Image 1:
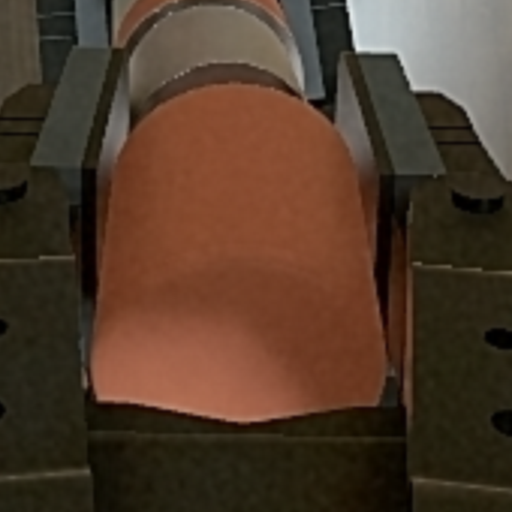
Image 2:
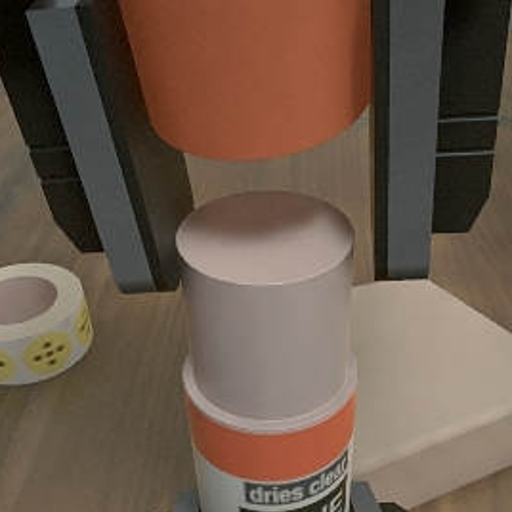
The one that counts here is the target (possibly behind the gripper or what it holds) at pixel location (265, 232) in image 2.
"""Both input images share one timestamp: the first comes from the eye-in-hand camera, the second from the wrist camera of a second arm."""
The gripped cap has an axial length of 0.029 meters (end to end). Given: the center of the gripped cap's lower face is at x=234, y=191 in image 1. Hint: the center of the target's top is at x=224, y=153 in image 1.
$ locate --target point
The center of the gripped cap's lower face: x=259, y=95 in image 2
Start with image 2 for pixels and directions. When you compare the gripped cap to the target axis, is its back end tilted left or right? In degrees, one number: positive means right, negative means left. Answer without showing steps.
-5
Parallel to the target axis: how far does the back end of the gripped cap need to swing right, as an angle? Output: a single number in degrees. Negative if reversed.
5
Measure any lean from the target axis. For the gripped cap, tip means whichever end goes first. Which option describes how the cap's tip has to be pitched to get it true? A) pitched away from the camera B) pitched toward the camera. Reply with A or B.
B
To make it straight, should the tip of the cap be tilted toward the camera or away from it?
The tip should be tilted 8° toward the camera.
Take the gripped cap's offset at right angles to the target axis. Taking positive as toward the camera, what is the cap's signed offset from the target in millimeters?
-3.1 mm
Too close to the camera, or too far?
Too far.
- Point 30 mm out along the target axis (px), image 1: x=249, y=274
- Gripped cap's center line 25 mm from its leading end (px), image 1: x=238, y=348
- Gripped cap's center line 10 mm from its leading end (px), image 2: x=248, y=13
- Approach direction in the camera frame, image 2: [0.02, 0.76, 0.65]
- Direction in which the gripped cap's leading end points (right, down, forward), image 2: [0.10, 0.65, 0.75]
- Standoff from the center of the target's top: 17.2 mm
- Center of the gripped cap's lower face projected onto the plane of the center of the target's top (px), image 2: x=264, y=220
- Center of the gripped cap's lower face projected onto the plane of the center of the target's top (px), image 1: x=221, y=129
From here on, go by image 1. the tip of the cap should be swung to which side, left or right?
left
